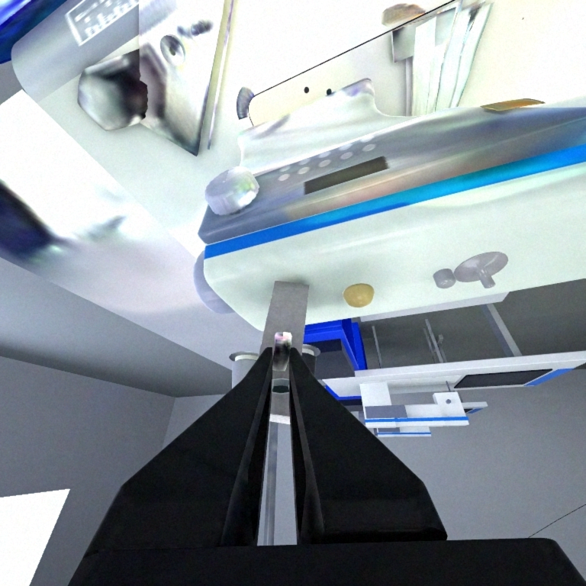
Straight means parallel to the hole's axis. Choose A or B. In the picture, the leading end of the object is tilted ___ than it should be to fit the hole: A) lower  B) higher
A

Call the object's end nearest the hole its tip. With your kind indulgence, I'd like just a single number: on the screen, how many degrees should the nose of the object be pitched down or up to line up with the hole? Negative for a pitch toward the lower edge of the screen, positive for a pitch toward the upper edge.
+14°

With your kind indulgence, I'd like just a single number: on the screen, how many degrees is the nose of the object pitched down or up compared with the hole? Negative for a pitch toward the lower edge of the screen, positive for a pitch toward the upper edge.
-14°

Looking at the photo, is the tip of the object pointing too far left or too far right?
It's pointing too far left.

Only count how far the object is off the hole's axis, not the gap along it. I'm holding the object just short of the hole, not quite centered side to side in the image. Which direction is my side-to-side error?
Leftward.

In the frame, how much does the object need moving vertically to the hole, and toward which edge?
6.0 mm, toward the bottom edge

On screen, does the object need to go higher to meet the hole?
No
